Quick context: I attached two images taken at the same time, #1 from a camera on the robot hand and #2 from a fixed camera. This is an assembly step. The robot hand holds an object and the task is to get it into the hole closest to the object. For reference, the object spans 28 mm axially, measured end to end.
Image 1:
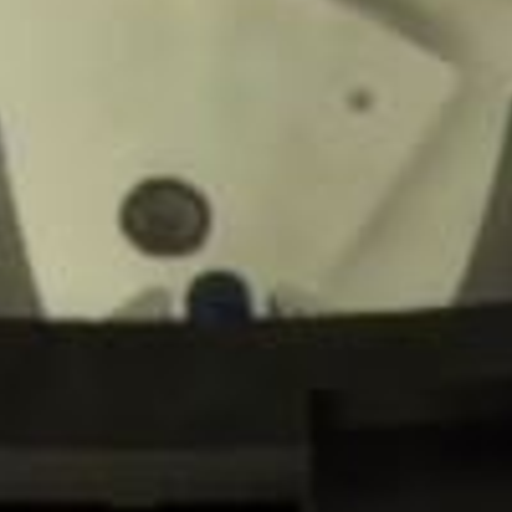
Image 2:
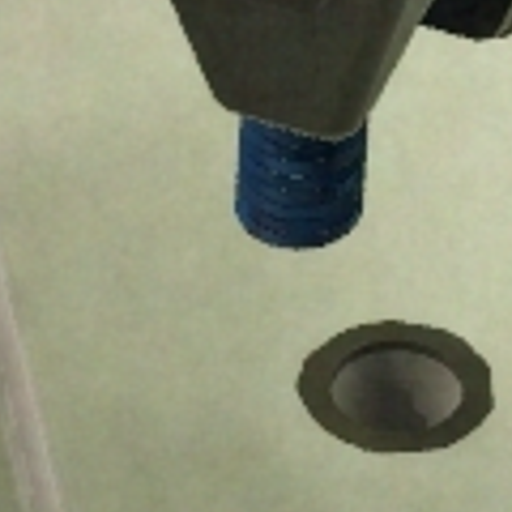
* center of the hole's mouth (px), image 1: [165, 218]
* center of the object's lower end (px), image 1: [217, 296]
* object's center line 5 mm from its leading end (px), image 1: [219, 313]
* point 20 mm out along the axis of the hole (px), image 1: [166, 283]
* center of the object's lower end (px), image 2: [298, 210]
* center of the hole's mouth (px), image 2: [396, 386]
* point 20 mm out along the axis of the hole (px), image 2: [405, 164]
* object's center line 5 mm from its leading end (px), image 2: [302, 154]
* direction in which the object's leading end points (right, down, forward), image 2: [-0.05, 0.72, 0.69]
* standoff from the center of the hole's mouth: 18 mm
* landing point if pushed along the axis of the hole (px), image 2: [293, 406]
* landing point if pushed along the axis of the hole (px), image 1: [212, 238]
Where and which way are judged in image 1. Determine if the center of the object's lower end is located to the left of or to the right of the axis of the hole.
right
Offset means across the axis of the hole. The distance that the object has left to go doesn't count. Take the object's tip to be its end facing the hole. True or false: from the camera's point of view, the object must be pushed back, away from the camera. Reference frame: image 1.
False
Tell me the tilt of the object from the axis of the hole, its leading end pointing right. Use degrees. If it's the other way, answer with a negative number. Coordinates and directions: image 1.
0.8
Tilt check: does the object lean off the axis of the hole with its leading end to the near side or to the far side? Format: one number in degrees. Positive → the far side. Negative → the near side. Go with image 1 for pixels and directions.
1.4
